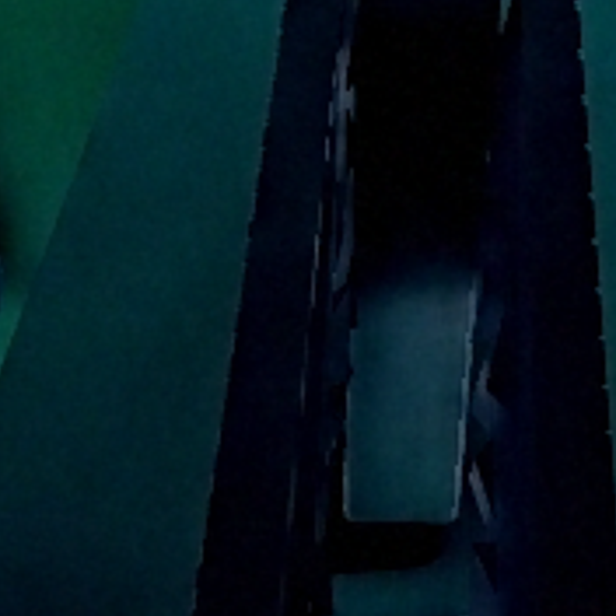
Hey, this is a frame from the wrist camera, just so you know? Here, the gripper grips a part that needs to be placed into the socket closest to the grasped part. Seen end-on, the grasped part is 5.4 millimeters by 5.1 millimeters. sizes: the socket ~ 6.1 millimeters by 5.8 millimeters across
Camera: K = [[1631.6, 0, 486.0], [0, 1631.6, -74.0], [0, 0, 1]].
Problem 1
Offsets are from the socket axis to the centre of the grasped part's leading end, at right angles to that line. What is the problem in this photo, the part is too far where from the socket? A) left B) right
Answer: B

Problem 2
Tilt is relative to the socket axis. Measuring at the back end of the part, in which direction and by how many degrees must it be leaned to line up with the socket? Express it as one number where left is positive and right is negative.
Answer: +11°

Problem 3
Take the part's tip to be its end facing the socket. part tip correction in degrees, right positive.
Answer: 11

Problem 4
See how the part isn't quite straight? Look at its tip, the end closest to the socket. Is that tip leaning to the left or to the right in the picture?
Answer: Left

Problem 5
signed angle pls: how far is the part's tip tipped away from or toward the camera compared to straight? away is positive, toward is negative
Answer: -3°

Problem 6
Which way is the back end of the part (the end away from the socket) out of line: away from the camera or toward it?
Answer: Away from the camera

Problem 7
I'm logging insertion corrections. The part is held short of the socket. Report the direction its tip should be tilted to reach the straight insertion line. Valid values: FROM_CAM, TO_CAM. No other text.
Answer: FROM_CAM
